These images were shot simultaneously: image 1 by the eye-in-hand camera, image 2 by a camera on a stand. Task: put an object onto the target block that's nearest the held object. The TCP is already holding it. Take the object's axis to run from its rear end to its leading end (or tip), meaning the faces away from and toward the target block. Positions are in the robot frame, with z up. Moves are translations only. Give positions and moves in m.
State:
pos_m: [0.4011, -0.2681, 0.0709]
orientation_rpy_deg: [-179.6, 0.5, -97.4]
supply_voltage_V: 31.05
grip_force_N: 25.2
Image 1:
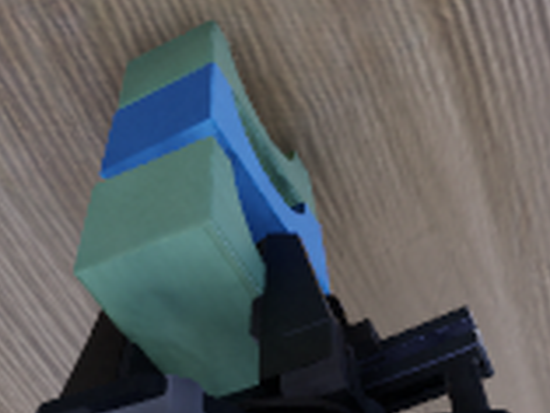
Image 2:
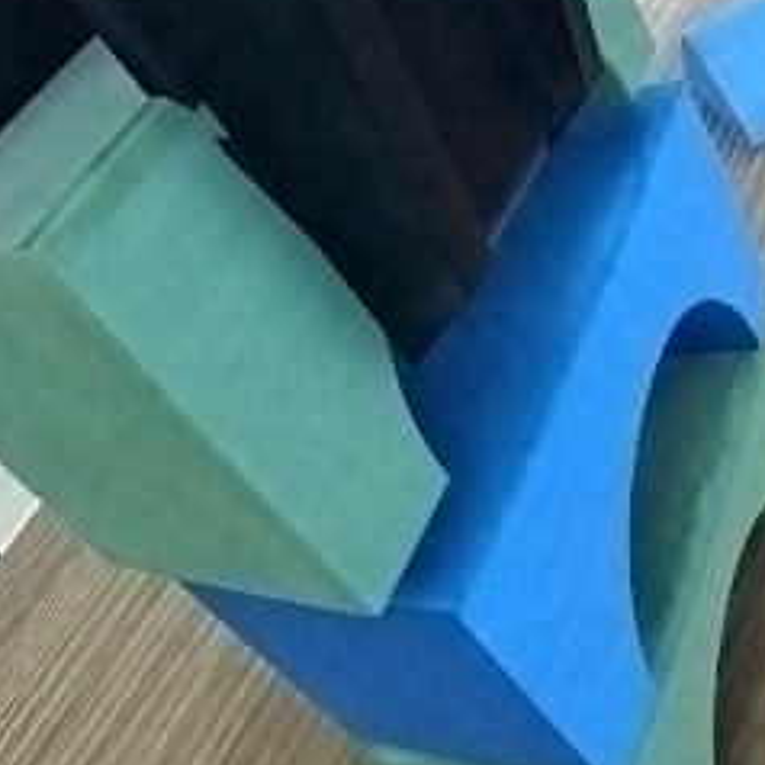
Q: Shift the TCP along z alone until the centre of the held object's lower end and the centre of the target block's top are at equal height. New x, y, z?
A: [0.4011, -0.2681, 0.0677]

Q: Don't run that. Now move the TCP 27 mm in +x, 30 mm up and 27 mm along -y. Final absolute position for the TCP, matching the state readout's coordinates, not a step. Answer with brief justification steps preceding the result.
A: Now at [0.4011, -0.2681, 0.0709]
Move by [0.0270, -0.0270, 0.0300]
x: 0.4011 + 0.0270 = 0.4281
y: -0.2681 - 0.0270 = -0.2951
z: 0.0709 + 0.0300 = 0.1009
Answer: [0.4281, -0.2951, 0.1009]
